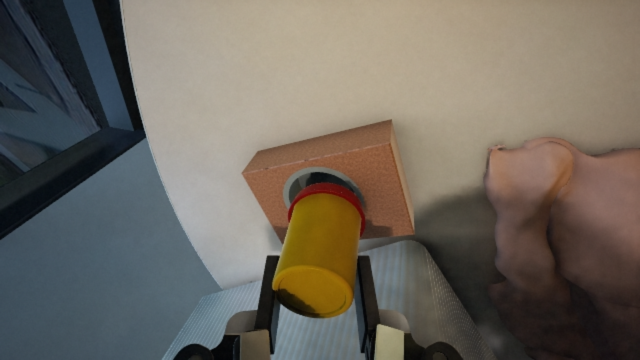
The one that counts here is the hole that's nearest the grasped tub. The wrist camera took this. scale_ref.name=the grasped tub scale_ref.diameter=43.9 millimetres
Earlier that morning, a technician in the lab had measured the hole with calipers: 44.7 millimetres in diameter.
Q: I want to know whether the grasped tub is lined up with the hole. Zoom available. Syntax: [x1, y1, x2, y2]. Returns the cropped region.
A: [230, 110, 420, 300]
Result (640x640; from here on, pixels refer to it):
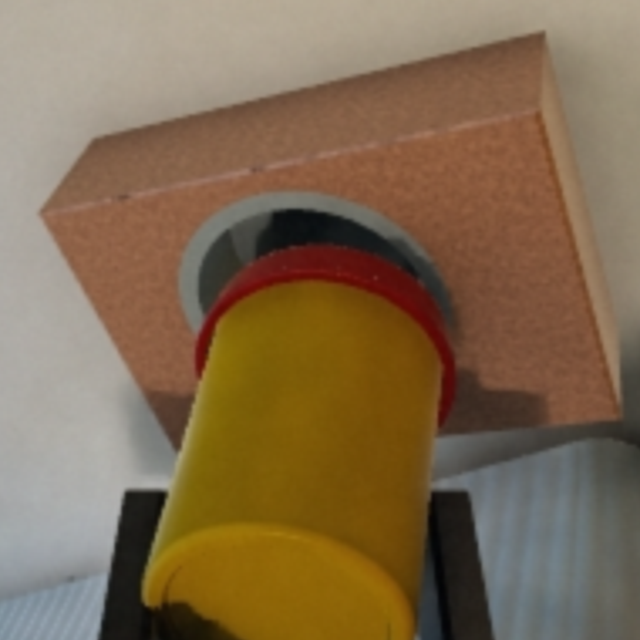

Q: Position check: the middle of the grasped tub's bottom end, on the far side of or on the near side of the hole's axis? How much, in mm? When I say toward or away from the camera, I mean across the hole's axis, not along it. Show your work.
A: Leading end at x=330, y=341, hole at x=311, y=307
Gap along the axis ≈ 13.2 mm
Pushed straight in, it lands at x=343, y=294
Its miss has a component of 21.9 px to the near side
Scale that way ≈ 4.06 px/mm
Offset = 21.9 / 4.06 = 5.4 mm
Final answer: 5.4 mm to the near side

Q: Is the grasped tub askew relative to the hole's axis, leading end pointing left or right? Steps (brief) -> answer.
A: Leading end at x=330, y=341
50 mm back along its center line: x=284, y=579
If it were straight, that would be at x=260, y=584
The difference has a component of 20.8 px right
At about 7.42 px/mm, that's 20.8 / 7.42 = 2.8 mm
Its back end leans asin(2.8 / 50) = 3° that way, so its leading end points left
Final answer: left

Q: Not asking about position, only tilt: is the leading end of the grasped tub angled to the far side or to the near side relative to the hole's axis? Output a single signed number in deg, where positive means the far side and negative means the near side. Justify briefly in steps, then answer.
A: If it were straight, the grasped tub would be seen about 43° from end-on
It's seen about 40° from end-on
Its back end leans 43 - 40 = 3° to the near side, so its leading end points to the far side
Final answer: 3

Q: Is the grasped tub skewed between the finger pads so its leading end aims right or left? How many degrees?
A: 9 degrees right
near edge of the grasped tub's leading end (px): x=359, y=247
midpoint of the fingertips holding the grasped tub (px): x=293, y=524
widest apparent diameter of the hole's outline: 238 px
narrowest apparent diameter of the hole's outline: 178 px
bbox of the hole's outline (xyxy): [197, 209, 430, 394]
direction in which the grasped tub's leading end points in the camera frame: [0.15, -0.55, 0.82]
